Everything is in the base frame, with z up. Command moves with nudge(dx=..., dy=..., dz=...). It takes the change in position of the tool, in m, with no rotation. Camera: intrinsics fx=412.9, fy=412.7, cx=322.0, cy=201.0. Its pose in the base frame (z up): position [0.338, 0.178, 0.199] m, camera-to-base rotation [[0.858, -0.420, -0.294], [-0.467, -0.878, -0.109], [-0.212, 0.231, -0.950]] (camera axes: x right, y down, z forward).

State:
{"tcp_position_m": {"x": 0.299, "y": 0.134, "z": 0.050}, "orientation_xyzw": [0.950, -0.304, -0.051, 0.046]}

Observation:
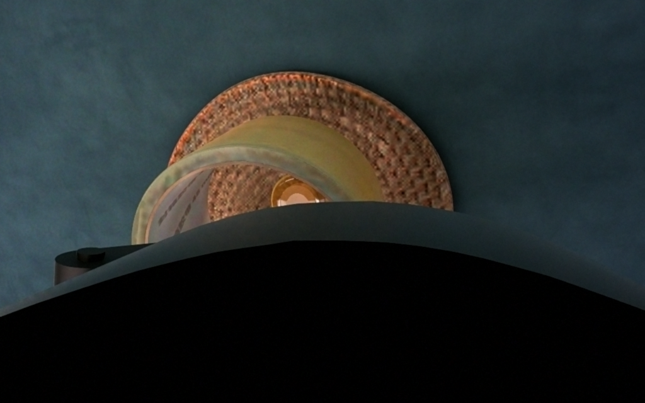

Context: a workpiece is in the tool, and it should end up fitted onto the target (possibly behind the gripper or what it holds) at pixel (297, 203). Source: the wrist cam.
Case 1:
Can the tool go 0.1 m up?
nudge(dx=0.000, dy=0.000, dz=0.100)
